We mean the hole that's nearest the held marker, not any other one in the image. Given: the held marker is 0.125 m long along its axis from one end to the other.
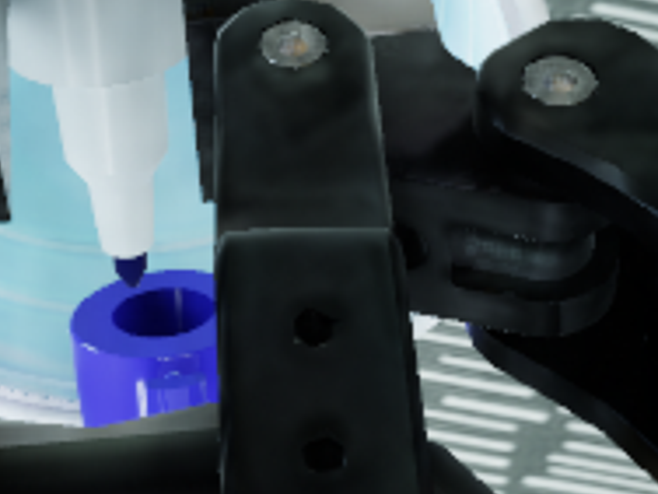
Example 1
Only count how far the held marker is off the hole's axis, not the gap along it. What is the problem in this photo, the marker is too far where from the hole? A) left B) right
A
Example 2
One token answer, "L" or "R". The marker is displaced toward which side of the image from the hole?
L
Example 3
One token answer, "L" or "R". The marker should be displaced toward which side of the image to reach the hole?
R
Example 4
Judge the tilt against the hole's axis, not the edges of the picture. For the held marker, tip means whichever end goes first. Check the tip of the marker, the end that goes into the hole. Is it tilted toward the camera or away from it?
Away from it
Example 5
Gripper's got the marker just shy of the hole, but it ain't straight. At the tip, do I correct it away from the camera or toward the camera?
Toward
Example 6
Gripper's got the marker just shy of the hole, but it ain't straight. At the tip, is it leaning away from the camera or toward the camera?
Away
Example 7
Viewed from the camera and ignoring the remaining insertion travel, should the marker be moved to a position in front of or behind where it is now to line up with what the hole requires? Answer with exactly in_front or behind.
behind
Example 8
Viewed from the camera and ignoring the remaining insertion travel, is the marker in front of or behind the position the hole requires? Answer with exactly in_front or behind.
in_front
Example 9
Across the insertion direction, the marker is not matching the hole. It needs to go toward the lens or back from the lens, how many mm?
Back from the lens, 4.9 mm.
